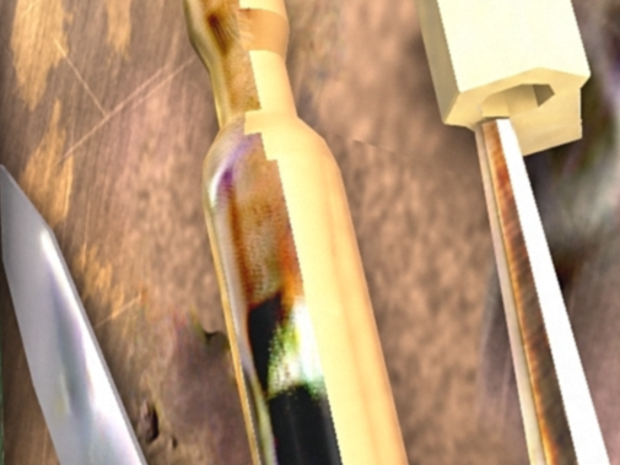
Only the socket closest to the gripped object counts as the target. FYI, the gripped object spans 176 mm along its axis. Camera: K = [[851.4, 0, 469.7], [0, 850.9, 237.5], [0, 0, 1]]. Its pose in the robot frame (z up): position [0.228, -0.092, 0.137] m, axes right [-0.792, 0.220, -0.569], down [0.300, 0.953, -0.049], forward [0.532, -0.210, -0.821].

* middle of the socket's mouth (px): [515, 100]
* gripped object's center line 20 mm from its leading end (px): [522, 253]
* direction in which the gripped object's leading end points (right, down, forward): [-0.21, -0.96, 0.19]
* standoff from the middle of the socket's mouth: 1.0 mm
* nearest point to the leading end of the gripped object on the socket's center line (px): [517, 107]
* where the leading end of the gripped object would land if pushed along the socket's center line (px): [492, 120]
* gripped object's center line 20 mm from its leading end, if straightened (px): [524, 252]
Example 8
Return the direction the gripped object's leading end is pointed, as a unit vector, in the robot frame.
[-0.03, -1.00, 0.01]
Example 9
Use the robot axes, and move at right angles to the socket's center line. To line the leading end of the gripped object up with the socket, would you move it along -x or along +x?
-x
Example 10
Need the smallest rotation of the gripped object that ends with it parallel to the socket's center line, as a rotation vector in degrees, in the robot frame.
[1, 0, 2]
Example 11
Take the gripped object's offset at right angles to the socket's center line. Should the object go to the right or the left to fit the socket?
It should go to the right.
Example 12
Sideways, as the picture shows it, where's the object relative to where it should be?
Too far left
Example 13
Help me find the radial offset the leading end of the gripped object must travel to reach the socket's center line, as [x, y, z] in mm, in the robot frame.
[-6.2, 0.0, 2.9]
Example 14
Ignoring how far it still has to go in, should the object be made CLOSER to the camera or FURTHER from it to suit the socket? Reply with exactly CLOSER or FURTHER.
CLOSER
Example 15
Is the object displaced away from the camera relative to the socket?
Yes
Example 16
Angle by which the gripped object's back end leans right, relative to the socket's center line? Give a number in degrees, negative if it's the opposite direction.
-1
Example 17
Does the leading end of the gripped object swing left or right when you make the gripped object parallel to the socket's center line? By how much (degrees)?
1° left
